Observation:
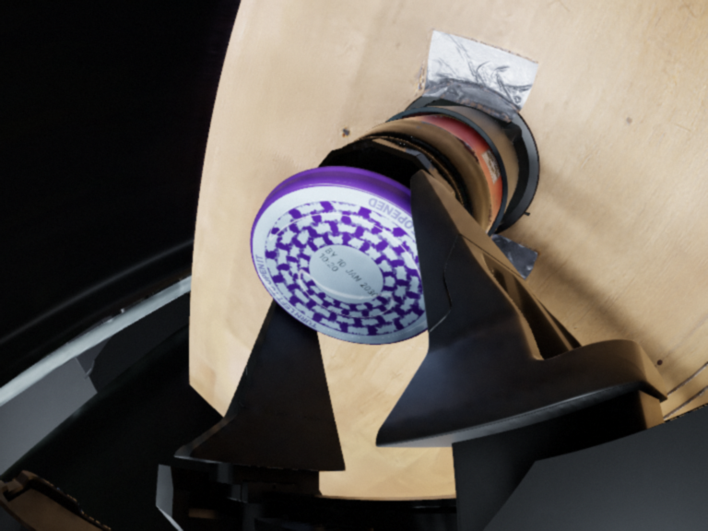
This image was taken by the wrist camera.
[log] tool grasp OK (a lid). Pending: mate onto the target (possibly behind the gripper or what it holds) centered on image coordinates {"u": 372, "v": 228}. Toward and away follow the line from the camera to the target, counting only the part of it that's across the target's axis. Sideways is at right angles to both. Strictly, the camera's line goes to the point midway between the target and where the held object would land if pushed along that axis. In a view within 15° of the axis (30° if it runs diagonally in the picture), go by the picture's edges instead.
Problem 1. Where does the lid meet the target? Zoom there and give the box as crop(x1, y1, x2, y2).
crop(190, 10, 550, 370)
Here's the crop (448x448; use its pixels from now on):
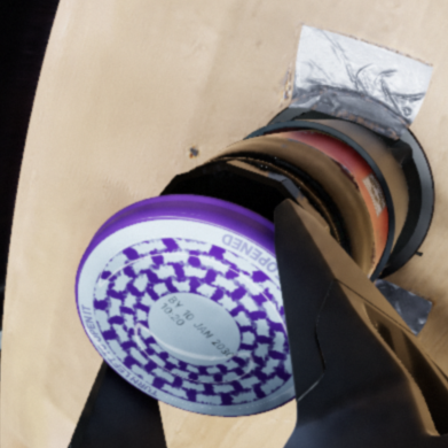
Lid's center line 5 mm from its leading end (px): (195, 327)
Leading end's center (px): (200, 314)
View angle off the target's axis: 33.5 degrees
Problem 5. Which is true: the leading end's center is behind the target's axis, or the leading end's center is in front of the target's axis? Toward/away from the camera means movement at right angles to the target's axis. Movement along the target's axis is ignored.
Behind
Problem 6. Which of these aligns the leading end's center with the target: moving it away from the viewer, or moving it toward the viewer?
Toward
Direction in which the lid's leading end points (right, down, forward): [0.28, -0.63, 0.73]
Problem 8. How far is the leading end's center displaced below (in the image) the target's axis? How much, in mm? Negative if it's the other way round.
+5
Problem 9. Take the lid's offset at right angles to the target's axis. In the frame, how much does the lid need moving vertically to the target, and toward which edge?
5 mm, toward the top edge
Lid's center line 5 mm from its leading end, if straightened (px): (190, 322)
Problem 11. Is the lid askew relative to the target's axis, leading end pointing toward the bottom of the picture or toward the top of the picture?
Up
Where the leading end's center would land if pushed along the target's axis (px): (226, 293)
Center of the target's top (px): (226, 272)
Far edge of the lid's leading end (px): (133, 365)
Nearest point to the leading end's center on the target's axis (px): (200, 291)
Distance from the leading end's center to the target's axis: 7 mm
